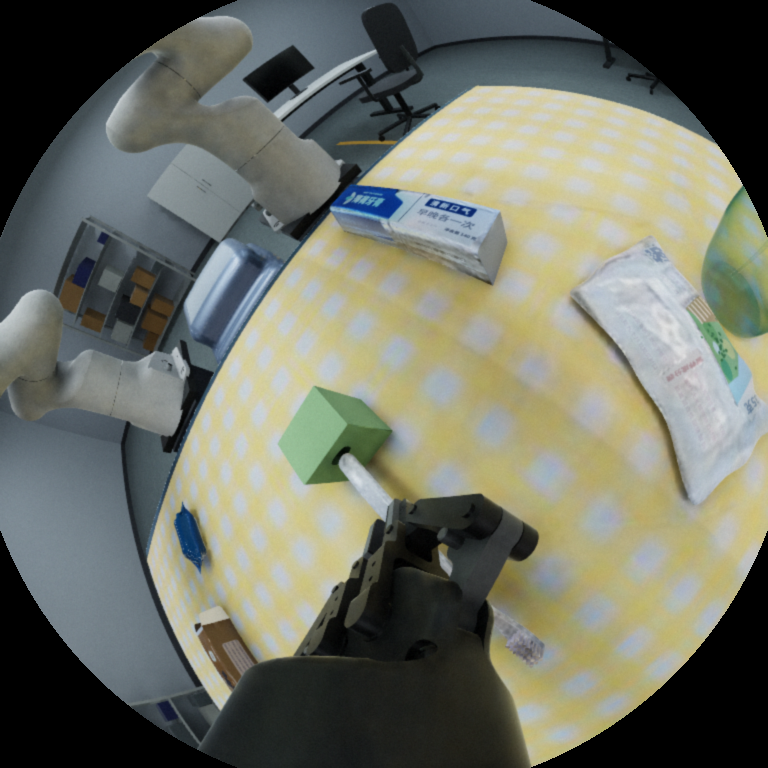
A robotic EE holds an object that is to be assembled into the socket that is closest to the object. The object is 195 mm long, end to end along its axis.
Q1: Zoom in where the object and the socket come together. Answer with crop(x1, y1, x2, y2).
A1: crop(310, 410, 410, 510)
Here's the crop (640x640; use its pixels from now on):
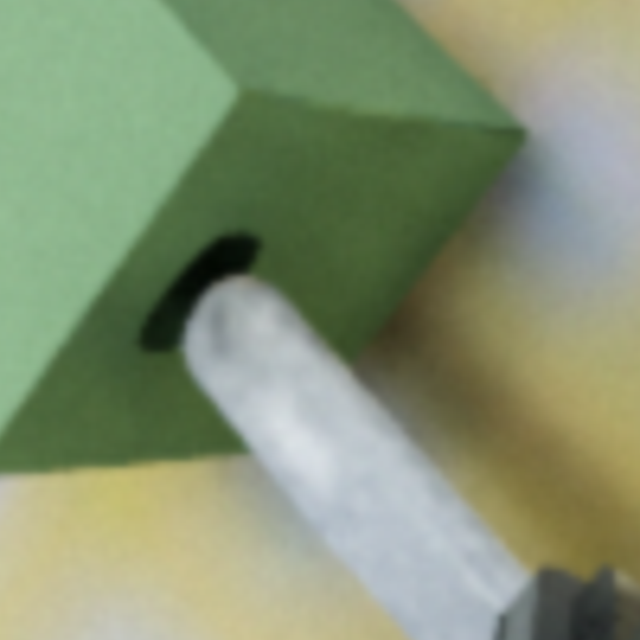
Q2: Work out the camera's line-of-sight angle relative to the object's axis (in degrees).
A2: 59.2
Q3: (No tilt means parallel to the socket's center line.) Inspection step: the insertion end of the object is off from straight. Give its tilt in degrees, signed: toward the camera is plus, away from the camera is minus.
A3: -3.4°
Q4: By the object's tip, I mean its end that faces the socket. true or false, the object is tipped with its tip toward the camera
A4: false
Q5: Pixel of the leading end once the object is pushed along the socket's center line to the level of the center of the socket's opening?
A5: (202, 291)
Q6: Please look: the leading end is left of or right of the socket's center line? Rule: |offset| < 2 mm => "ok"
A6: ok
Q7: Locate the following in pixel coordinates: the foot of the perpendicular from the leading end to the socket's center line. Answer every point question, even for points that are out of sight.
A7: (203, 299)
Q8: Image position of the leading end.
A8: (207, 296)
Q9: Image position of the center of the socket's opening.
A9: (199, 293)
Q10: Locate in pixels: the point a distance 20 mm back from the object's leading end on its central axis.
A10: (303, 418)
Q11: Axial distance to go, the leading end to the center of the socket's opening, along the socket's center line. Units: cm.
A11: 0.1 cm
